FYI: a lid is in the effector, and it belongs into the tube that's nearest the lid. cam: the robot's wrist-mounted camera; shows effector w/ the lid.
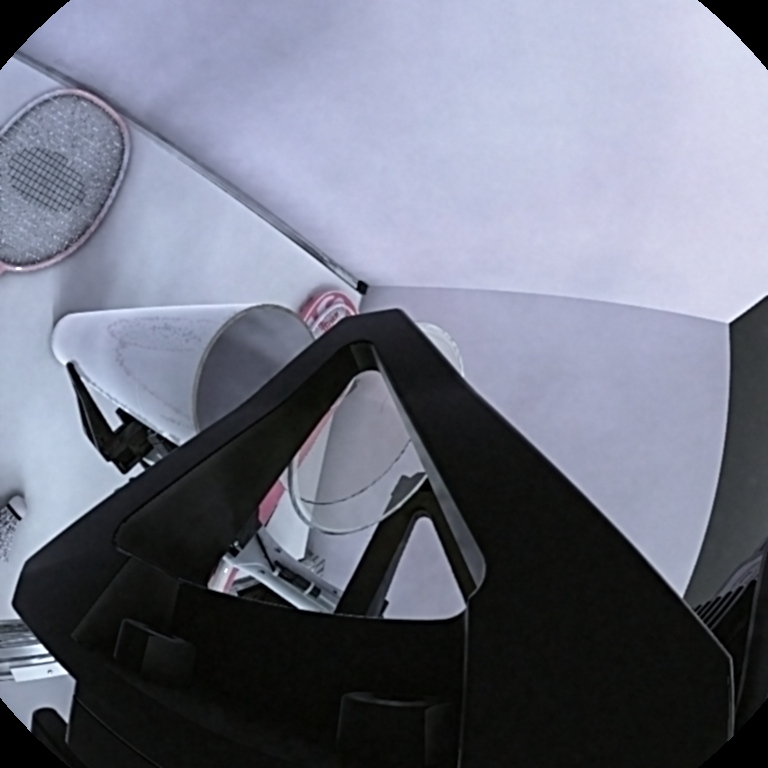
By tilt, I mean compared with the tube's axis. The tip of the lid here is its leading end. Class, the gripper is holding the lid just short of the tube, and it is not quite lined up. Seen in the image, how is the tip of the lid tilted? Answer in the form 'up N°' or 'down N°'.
up 15.6°

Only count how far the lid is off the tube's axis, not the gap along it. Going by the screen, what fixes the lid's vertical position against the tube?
Bring it higher

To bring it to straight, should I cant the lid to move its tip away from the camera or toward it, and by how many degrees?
Tip toward the camera, 10.9°

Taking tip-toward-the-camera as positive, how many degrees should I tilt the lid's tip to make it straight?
10.9 degrees

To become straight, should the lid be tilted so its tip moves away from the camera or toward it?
It should be tilted so its tip moves toward the camera.
